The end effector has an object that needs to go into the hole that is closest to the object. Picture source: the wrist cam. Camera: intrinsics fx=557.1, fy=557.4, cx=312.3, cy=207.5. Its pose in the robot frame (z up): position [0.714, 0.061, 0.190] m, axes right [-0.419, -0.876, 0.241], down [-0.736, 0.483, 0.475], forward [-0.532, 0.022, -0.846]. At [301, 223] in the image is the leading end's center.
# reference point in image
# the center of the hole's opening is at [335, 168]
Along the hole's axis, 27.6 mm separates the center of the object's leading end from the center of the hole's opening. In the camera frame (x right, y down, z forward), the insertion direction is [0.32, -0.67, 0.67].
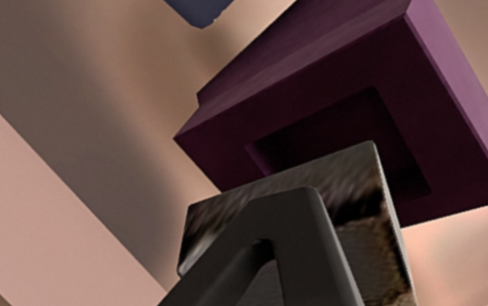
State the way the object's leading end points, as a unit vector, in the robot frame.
[0.11, -0.29, -0.95]

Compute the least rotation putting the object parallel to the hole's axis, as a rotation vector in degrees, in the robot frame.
[-19, 5, -4]

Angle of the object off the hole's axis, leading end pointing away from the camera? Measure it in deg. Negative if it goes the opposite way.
9

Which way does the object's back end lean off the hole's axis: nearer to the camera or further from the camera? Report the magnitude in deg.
nearer, 9 degrees

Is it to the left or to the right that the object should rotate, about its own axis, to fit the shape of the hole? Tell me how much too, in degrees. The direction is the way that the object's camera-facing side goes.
left, 14 degrees

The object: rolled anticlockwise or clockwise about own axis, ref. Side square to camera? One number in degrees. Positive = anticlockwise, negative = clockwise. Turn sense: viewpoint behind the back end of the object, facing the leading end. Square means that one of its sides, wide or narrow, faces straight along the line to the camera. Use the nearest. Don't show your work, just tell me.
24

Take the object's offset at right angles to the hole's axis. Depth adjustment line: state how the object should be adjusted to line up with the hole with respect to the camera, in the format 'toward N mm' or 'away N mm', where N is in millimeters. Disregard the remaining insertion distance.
away 6.0 mm

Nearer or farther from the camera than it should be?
nearer

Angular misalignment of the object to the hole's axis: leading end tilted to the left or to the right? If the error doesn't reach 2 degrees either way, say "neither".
left

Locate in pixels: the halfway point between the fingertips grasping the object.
[325, 246]

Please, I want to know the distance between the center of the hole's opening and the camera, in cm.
15.0 cm

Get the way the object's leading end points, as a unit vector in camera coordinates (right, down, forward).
[-0.02, -0.67, 0.74]

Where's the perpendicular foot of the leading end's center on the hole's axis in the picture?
[300, 241]

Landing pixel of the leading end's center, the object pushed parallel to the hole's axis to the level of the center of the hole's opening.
[336, 150]
